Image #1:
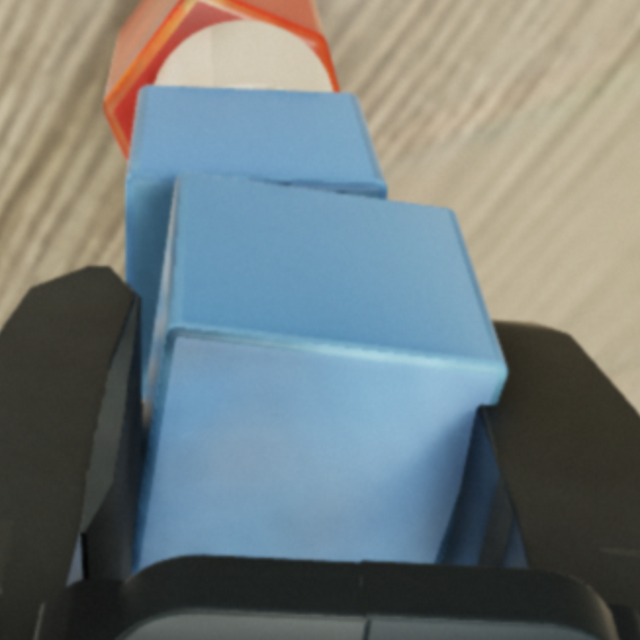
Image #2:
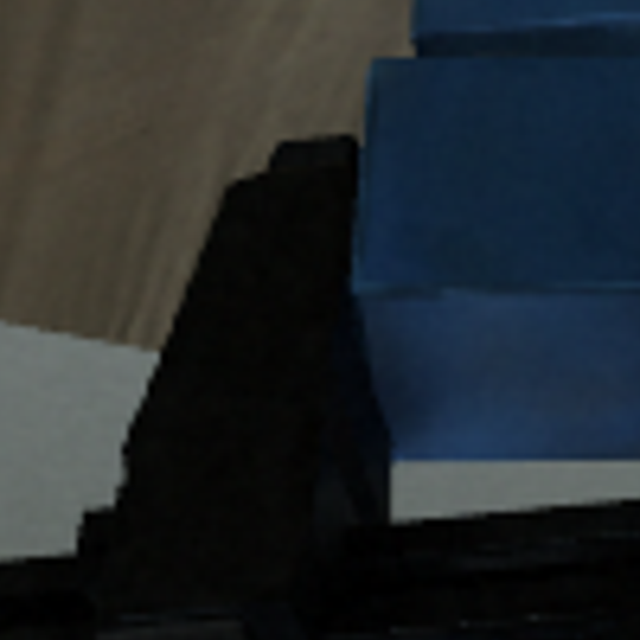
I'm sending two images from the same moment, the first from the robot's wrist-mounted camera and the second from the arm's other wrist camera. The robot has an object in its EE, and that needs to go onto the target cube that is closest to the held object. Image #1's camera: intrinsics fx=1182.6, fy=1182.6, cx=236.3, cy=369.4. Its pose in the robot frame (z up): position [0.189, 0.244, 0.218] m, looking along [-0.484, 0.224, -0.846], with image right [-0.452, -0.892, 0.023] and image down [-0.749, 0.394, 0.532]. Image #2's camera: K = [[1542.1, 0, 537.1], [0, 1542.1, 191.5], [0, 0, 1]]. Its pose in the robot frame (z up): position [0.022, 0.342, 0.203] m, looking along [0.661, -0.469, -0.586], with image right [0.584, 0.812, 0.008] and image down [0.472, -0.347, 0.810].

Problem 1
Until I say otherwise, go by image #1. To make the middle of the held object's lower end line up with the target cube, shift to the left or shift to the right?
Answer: Left
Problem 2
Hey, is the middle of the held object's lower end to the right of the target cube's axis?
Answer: Yes
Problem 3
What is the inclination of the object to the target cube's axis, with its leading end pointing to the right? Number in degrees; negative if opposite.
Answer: +1
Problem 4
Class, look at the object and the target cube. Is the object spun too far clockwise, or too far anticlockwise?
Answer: clockwise
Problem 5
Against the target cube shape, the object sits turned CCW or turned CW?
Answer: CW
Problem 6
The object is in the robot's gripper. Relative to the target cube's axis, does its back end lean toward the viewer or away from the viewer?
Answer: Away
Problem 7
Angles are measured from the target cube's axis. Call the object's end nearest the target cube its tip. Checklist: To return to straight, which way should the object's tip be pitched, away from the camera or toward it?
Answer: The tip should be pitched 4° away from the camera.
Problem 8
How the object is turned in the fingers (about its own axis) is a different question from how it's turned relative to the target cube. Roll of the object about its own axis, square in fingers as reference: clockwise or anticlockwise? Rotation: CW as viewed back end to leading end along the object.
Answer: Clockwise
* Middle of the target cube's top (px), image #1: [250, 298]
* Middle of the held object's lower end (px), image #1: [293, 308]
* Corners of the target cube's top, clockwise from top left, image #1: [123, 172], [391, 181], [362, 409], [124, 402]
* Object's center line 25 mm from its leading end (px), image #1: [306, 453]
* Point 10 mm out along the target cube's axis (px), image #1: [253, 343]
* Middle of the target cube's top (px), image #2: [561, 117]
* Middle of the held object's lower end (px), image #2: [519, 153]
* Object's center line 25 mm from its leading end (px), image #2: [521, 350]
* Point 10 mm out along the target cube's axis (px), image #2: [563, 192]
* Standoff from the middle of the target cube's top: 3.7 mm
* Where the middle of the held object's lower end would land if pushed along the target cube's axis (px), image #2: [519, 125]
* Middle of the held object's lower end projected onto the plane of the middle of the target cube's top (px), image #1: [291, 292]
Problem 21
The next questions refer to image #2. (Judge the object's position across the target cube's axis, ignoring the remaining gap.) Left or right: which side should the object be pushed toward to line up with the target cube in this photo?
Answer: right
